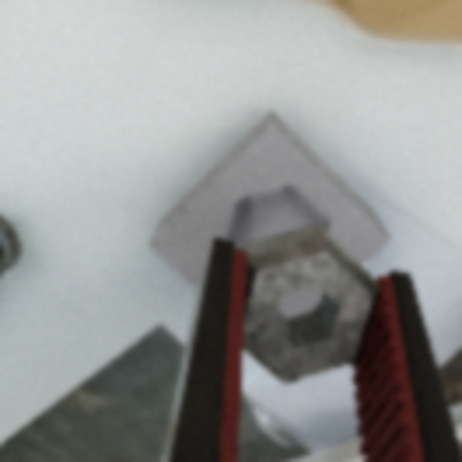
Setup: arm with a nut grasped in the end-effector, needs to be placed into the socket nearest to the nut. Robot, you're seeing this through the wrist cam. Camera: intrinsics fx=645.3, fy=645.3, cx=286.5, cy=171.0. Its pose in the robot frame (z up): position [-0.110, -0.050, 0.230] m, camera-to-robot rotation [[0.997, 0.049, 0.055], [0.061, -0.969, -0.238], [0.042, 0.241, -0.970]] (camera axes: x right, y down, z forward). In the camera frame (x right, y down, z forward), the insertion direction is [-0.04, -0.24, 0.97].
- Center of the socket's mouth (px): (276, 237)
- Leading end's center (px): (296, 289)
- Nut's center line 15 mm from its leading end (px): (306, 316)
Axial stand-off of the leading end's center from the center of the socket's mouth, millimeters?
Unclear at this size: about 69 to 93 mm. A closer look would settle it.
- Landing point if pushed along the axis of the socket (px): (284, 198)
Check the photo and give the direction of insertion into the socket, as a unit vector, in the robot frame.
[0.00, 0.00, -1.00]
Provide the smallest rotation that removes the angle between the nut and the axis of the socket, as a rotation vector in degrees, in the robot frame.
[3, -5, 0]
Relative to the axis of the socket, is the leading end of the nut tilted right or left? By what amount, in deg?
Left, 6 degrees
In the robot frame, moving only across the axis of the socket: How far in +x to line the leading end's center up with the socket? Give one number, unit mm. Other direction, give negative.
-2
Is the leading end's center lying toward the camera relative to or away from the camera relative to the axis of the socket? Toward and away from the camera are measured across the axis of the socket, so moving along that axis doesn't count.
Toward
